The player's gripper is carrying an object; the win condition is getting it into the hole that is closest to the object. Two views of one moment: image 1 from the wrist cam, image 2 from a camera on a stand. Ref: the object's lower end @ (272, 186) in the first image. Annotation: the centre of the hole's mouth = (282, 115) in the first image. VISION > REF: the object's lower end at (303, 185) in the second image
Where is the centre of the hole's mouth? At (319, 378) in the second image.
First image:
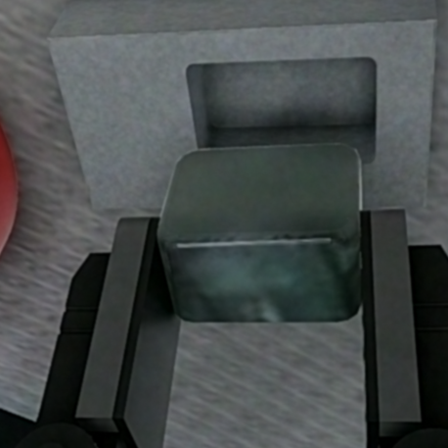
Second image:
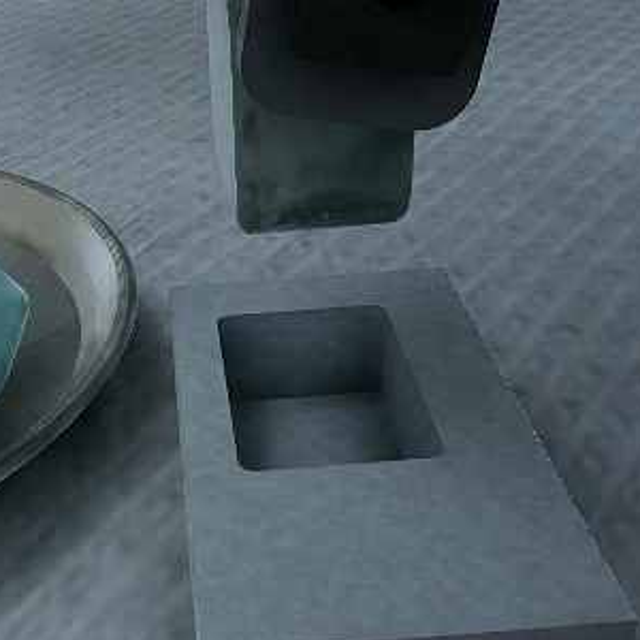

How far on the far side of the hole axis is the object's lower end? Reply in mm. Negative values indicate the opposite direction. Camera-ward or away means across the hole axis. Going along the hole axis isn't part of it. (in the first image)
-2
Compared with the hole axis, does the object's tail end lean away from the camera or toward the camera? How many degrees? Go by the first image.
0 deg
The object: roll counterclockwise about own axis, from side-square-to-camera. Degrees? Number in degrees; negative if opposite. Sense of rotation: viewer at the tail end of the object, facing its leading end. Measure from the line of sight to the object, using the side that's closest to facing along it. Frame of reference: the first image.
+12
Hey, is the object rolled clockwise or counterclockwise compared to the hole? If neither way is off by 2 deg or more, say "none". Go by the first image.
none
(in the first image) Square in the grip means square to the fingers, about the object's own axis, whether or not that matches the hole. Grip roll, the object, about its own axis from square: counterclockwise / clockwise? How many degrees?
Counterclockwise, 1 deg
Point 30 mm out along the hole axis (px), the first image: (267, 208)
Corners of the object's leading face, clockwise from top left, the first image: (183, 146), (354, 138), (357, 225), (199, 229)
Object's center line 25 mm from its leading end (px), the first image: (258, 284)
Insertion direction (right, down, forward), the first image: [0.15, -0.68, 0.72]
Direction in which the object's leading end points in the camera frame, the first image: [0.14, -0.67, 0.73]
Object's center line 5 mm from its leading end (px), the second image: (302, 144)
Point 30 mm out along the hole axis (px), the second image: (322, 158)
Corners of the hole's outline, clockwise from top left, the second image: (215, 316), (383, 303), (448, 456), (239, 472)
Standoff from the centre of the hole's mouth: 27 mm
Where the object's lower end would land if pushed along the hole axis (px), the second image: (302, 377)
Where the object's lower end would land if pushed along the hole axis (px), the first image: (285, 106)
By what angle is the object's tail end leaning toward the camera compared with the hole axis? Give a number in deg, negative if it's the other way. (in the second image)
-1
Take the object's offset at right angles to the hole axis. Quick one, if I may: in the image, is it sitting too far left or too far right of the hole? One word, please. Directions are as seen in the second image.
left
